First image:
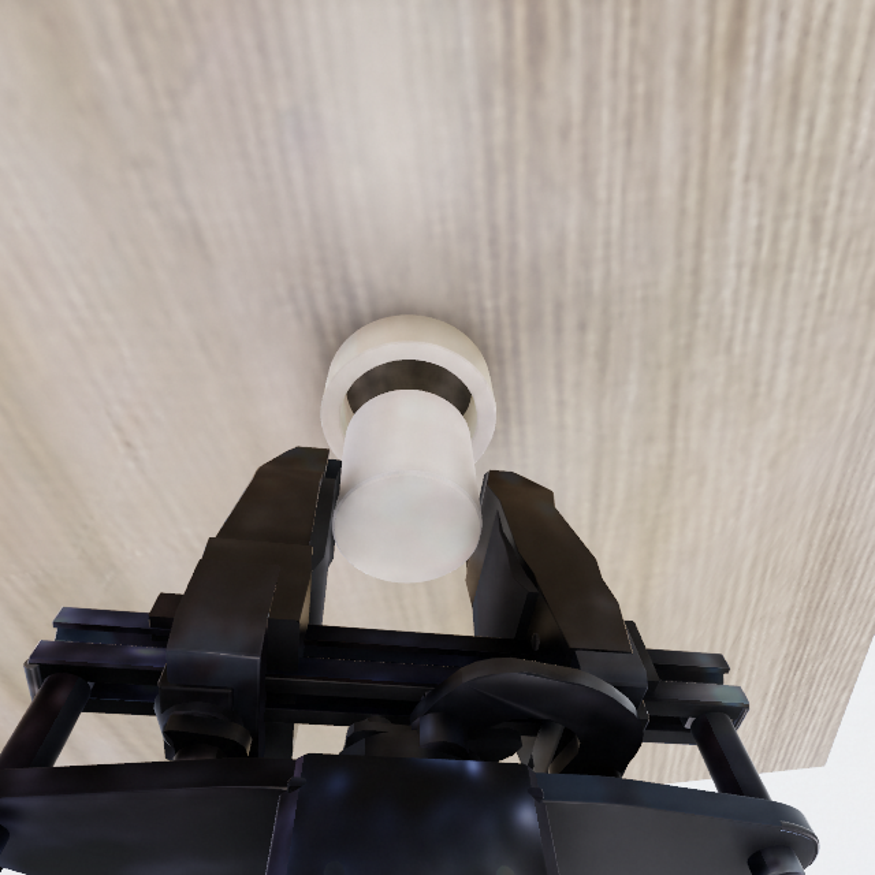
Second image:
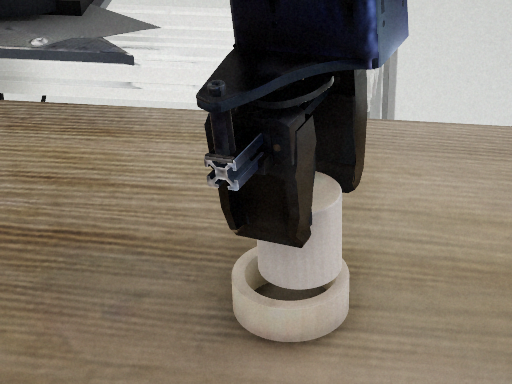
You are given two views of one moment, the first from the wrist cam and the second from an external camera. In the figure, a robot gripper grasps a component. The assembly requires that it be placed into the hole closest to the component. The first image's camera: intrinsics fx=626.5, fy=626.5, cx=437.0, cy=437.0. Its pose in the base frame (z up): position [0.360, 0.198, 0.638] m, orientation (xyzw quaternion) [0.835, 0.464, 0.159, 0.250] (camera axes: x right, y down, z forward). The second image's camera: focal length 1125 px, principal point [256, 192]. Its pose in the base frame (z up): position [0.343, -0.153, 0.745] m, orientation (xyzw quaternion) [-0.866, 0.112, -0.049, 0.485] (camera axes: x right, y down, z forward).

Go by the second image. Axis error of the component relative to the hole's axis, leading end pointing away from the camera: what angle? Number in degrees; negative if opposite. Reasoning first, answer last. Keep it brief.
If it were straight, the component would be seen about 55° from end-on
It's seen about 55° from end-on
Its back end leans 55 - 55 = 0°
Answer: 0
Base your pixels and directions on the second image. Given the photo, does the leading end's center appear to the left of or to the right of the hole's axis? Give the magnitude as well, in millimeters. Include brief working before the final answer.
Leading end at [299, 265], hole at [290, 271]
Gap along the axis ≈ 3.8 mm
Pushed straight in, it lands at [299, 274]
Its miss has a component of 9.6 px to the right
Scale that way ≈ 2.88 px/mm
Offset = 9.6 / 2.88 = 3.3 mm
Answer: 3.3 mm right
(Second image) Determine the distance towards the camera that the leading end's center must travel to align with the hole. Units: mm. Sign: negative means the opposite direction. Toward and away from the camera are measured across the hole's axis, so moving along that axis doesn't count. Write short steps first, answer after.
The second image: leading end at [299, 265], hole at [290, 271]
The first image: leading end at [408, 443], hole at [409, 421]
Let g be the gap along the axis, d the offset away from the second image's camera, and s the offset to the right in the second image
s ≈ 3.3 mm
In the second image it looks 2.4 mm out along the axis: 0.81 g + 0.58 d = 2.4
In the first image it looks -0.2 mm across the axis (right is positive): 0.95 d + 0.3 s = -0.2
Solving: g = 3.9 mm, d = -1.3 mm
Answer: -1.3
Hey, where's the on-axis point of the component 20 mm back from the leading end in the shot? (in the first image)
[407, 498]
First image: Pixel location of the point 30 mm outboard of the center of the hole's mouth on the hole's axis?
[408, 506]
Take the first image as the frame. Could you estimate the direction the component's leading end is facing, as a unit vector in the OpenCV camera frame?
[-0.03, -0.55, 0.83]
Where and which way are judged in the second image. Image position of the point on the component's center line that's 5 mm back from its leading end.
[299, 253]
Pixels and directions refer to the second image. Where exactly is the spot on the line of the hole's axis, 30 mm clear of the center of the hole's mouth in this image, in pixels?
[289, 198]
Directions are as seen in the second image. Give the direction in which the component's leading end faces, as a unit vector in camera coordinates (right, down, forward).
[0.04, 0.85, 0.52]
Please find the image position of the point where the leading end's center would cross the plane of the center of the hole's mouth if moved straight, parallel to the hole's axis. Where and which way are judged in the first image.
[408, 434]
